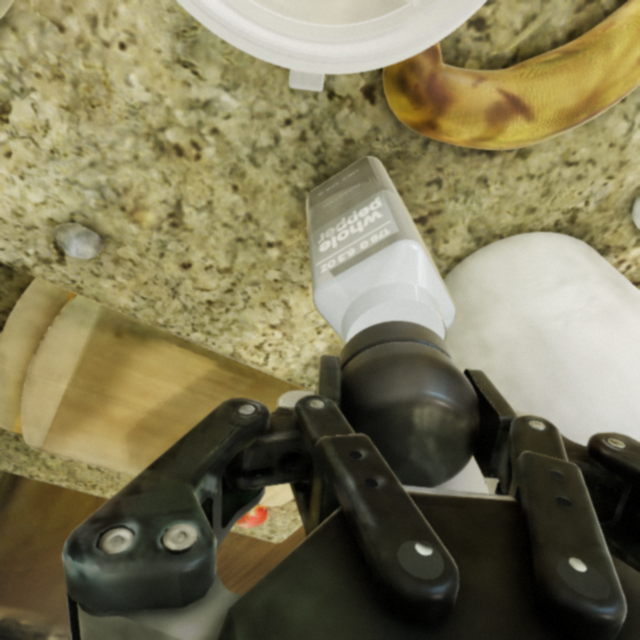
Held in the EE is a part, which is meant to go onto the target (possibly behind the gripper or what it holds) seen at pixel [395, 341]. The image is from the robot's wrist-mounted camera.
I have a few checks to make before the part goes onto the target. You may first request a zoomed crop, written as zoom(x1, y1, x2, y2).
zoom(240, 200, 560, 520)
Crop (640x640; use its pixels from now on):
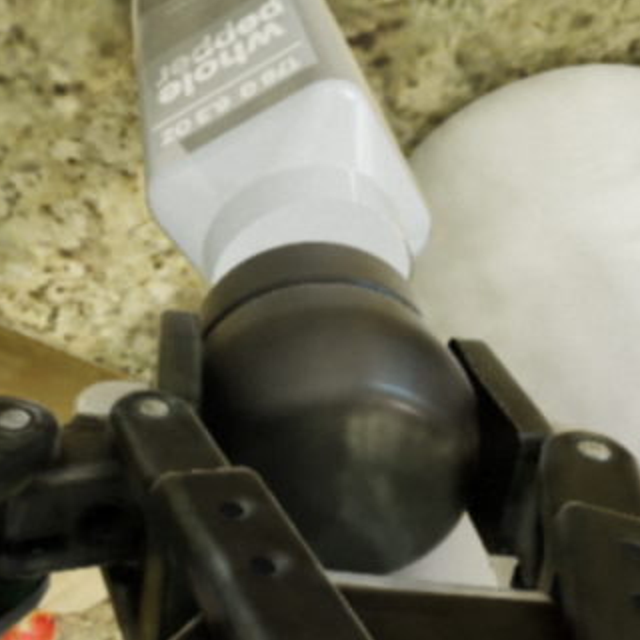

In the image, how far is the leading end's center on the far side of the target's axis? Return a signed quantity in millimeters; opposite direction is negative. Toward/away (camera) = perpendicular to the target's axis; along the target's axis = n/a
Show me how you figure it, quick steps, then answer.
Leading end at (307,342), target at (311,282)
Gap along the axis ≈ 11.1 mm
Pushed straight on, it lands at (297,305)
Its miss has a component of 18.4 px away from the camera
Scale that way ≈ 3.52 px/mm
Offset = 18.4 / 3.52 = 5.2 mm
Final answer: 5.2

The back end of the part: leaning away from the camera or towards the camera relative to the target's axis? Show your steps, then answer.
Leading end at (307,342)
30 mm back along its center line: (326,445)
If it were straight, that would be at (339,462)
The difference has a component of 17.9 px towards the camera
At about 3.62 px/mm, that's 17.9 / 3.62 = 4.9 mm
Its back end leans asin(4.9 / 30) = 9° that way, so its leading end points away from the camera
Final answer: towards

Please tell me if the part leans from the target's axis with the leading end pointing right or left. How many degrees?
3° right

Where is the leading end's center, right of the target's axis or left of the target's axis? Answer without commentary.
left

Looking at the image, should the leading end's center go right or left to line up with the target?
right
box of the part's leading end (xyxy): [191, 239, 426, 432]
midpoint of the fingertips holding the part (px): (314,367)
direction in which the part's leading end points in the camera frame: [0.04, -0.49, 0.87]
